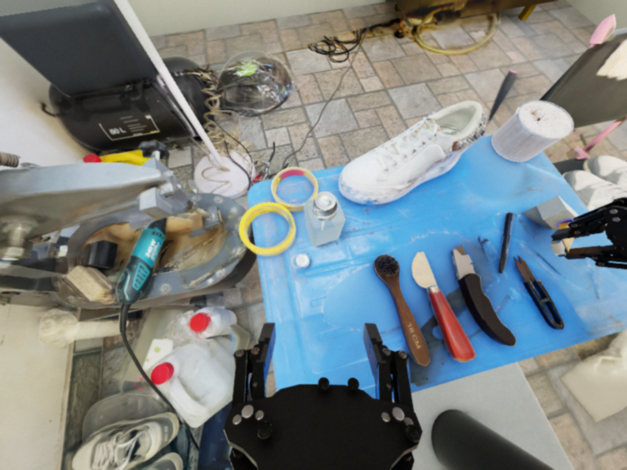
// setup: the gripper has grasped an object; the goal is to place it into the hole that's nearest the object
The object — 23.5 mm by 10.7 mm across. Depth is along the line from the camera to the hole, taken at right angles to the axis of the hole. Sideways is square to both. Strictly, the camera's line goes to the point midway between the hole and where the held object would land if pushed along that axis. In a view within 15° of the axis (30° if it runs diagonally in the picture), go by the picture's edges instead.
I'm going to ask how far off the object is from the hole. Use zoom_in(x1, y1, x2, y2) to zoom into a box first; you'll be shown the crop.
zoom_in(527, 160, 627, 260)
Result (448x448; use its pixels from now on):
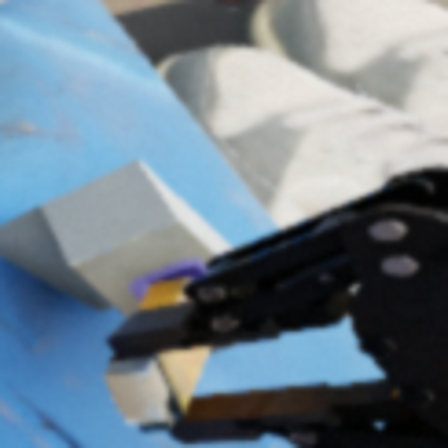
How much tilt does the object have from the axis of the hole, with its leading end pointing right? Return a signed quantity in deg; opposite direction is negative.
14
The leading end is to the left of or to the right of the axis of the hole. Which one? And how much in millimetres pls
2.8 mm left
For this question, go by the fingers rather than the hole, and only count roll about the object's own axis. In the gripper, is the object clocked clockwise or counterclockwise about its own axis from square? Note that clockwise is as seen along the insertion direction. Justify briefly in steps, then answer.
Across its leading end, its midline runs from (161, 310) to (205, 304)
Square in the fingers, that would run from (162, 312) to (204, 302)
So it's rolled about 8° clockwise
Answer: Clockwise
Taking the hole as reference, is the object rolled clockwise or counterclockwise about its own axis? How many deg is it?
13° clockwise
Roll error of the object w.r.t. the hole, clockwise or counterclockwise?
Clockwise
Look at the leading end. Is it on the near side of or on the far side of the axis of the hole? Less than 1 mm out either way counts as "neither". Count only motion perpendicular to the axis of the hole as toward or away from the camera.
Near side
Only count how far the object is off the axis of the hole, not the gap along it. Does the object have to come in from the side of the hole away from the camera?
No
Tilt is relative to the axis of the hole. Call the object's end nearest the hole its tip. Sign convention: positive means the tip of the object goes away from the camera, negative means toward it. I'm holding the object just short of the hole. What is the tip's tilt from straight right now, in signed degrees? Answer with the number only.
17
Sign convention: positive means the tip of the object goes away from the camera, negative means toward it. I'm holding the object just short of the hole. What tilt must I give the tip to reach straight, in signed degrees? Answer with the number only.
-17
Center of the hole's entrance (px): (193, 302)
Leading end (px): (183, 307)
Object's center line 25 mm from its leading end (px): (170, 335)
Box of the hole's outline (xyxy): [136, 264, 252, 339]
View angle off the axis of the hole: 36°
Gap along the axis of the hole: 7.0 mm
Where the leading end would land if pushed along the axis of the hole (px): (177, 297)
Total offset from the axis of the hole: 4.9 mm
